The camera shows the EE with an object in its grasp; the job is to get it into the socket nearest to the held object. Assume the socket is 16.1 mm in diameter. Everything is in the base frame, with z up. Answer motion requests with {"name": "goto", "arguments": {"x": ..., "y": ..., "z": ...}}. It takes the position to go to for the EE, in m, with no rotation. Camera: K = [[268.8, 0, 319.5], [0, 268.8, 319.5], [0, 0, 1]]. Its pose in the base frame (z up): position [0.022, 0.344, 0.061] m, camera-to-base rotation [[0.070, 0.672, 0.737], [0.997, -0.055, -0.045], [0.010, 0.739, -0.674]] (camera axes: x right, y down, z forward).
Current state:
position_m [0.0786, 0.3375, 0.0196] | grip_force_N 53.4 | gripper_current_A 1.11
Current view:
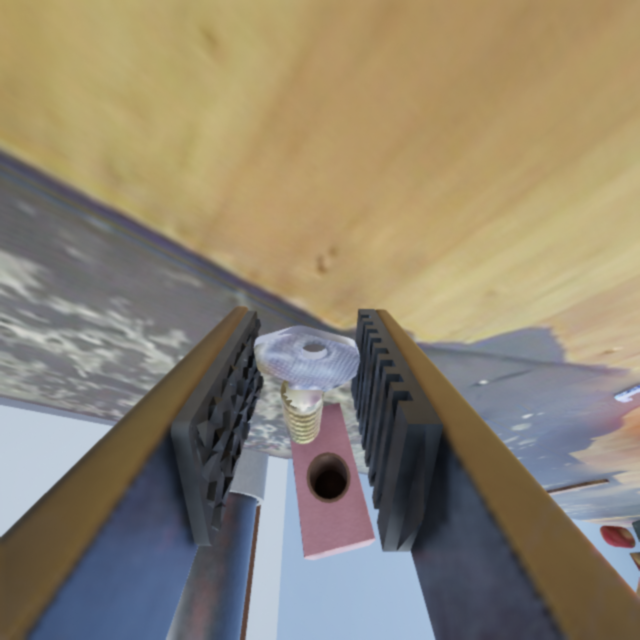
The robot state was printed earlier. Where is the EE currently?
[0.0786, 0.3375, 0.0196]
